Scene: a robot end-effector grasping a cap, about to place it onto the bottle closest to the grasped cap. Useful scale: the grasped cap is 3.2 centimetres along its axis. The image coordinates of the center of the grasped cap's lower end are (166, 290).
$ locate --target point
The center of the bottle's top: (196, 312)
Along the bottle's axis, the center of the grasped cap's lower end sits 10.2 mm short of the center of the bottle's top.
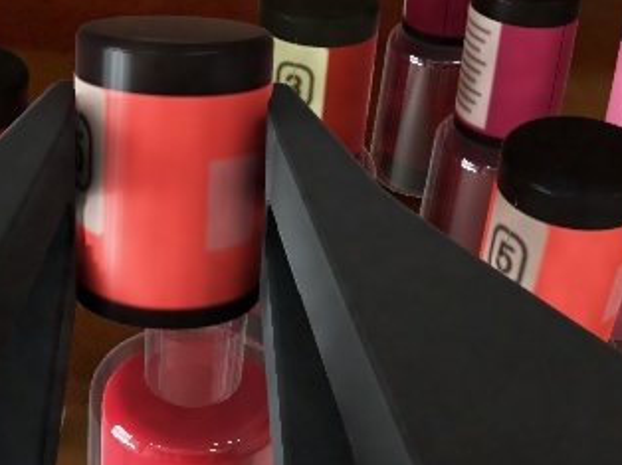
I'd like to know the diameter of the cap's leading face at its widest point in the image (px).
185 px

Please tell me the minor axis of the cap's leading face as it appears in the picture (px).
73 px

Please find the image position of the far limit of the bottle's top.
(197, 282)

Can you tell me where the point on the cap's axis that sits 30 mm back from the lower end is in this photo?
(174, 43)

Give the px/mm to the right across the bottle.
7.8

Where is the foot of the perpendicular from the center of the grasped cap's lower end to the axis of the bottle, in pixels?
(200, 252)

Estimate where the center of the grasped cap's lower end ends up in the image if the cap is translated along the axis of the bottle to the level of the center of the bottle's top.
(164, 351)

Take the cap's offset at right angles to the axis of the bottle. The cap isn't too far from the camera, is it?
No, it isn't.

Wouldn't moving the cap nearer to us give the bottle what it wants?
No

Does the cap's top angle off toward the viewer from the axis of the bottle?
No

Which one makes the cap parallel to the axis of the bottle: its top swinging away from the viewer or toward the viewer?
Toward

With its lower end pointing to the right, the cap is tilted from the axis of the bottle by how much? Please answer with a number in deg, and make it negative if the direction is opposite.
+1
